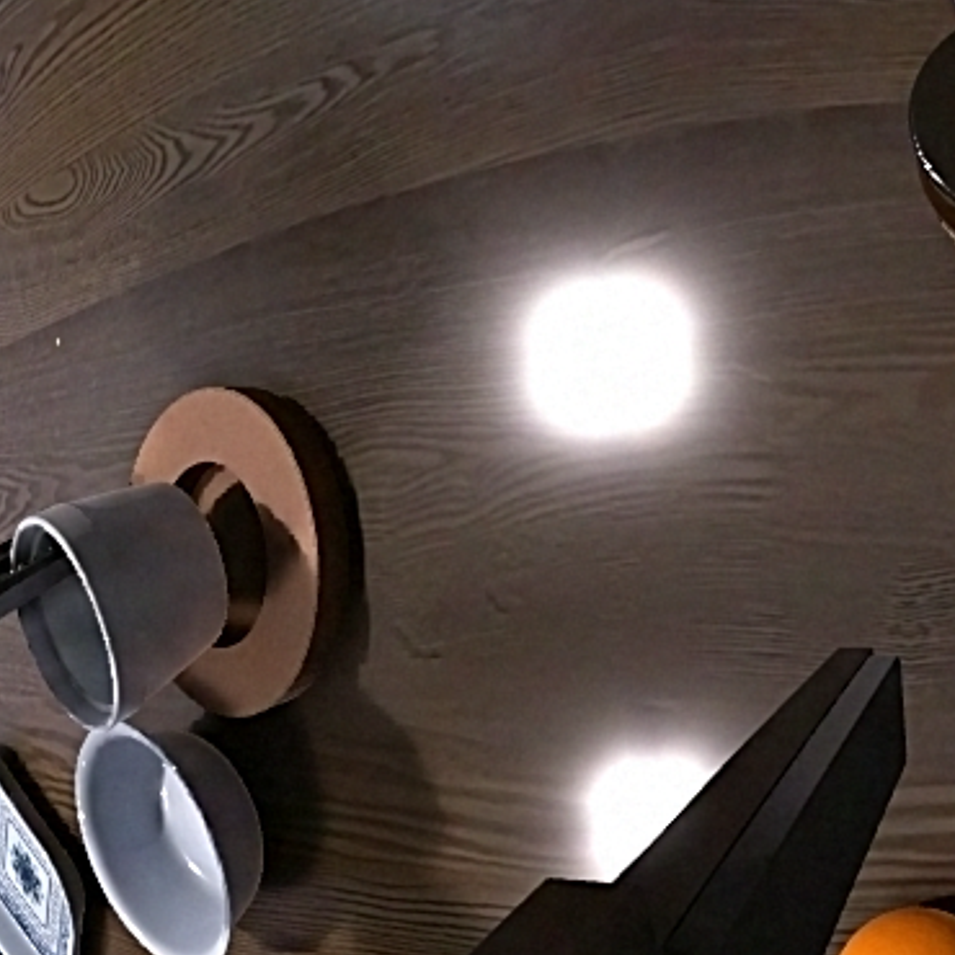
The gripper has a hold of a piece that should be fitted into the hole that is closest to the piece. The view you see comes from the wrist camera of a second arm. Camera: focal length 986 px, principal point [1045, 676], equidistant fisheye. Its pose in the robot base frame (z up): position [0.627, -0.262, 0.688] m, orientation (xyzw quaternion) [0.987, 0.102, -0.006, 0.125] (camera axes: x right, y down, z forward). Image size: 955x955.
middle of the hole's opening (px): [209, 555]
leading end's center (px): [181, 563]
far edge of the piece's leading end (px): [145, 570]
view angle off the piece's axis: 60°
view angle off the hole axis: 51°
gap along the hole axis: 13.3 mm
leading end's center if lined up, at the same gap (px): [187, 560]
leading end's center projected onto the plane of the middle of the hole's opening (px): [203, 558]
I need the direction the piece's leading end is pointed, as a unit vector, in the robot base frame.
[0.06, 0.21, -0.98]
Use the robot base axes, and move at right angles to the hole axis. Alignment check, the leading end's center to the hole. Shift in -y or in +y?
+y
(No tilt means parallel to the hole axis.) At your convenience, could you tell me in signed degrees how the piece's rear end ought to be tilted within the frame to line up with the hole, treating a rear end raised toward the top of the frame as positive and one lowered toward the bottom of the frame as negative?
+11°
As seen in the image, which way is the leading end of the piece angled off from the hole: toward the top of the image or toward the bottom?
top
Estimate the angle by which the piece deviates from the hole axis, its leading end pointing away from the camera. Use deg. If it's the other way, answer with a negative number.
-7
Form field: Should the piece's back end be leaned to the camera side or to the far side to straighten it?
The back end should be leaned 7° to the camera side.
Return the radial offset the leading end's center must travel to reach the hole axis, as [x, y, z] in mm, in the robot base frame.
[4.1, 1.8, 0.0]
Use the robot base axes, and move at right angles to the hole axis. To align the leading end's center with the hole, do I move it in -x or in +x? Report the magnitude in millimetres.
+x, 4.1 mm
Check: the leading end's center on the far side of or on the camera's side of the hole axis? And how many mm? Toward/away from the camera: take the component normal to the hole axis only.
far side, 4.4 mm
